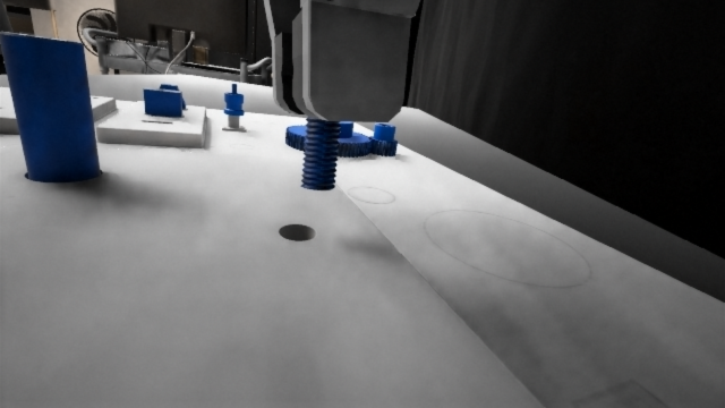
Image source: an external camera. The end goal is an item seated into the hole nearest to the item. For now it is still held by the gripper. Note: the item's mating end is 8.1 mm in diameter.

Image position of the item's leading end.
(318, 187)
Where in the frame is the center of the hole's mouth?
(298, 231)
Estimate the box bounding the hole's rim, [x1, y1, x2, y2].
[279, 224, 316, 240]
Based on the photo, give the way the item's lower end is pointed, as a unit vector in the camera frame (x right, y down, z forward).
[-0.12, 0.97, 0.23]
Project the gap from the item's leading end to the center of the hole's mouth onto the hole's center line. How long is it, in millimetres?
12 mm
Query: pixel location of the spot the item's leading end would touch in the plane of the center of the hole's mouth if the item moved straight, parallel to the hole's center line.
(313, 231)
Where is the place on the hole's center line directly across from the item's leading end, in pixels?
(301, 186)
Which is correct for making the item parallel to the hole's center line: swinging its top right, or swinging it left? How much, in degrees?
Right, 1 degree
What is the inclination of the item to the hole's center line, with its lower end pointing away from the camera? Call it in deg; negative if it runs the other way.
-7
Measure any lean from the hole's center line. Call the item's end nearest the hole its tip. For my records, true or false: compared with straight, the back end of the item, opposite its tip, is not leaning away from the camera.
False
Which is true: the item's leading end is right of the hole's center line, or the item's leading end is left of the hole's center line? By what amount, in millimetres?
Right, 4 mm
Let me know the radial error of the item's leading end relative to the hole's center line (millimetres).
4 mm
